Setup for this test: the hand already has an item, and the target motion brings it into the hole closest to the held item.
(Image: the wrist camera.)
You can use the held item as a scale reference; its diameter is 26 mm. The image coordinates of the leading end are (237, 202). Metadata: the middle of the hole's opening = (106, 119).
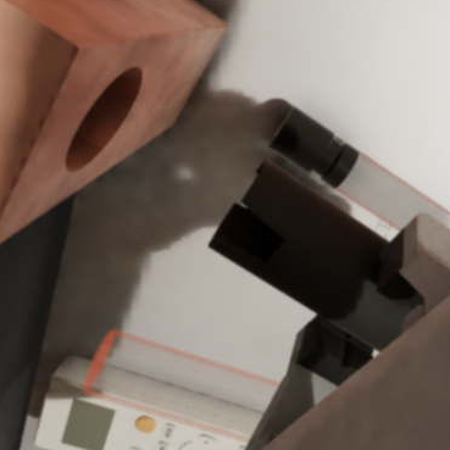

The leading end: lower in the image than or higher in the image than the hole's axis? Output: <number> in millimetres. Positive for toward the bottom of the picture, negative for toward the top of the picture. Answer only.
0.4

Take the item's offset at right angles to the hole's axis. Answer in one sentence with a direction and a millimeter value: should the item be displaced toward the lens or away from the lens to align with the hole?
It should be displaced 4.2 mm toward the lens.

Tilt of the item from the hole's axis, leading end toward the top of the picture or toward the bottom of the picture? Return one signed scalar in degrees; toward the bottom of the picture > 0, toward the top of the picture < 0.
-1.3

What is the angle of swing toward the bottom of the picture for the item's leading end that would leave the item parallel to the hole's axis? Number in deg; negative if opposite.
1.3

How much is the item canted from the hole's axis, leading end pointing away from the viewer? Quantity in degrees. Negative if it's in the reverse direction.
-0.7

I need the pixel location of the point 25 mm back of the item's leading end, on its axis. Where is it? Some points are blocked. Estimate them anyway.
(319, 255)

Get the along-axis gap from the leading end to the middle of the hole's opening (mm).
34.9

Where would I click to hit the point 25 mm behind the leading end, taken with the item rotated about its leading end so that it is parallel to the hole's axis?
(320, 253)

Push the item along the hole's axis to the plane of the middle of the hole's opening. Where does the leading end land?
(109, 123)

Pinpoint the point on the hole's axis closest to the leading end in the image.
(238, 200)
